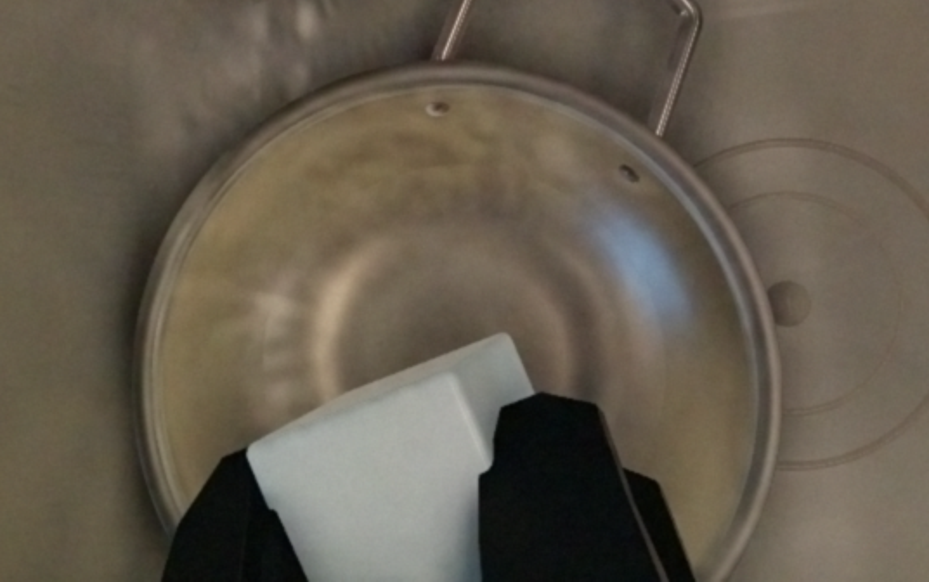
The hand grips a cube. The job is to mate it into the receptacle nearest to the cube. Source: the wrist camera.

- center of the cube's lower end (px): (459, 446)
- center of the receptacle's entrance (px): (437, 388)
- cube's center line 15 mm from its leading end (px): (418, 491)
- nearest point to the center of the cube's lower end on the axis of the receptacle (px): (416, 412)
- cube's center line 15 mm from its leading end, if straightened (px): (442, 481)
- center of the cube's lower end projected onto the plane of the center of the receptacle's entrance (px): (474, 416)
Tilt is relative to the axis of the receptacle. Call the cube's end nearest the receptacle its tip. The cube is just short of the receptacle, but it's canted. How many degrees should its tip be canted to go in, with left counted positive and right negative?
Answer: +10°
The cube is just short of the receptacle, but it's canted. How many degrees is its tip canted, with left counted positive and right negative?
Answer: -10°
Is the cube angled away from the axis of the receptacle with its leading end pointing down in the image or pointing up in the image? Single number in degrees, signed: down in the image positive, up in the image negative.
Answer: -5
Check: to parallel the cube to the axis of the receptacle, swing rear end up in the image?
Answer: yes
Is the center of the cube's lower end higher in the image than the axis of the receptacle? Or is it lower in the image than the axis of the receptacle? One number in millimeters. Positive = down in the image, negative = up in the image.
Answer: 4.1
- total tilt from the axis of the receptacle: 11°
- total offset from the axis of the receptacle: 6.9 mm
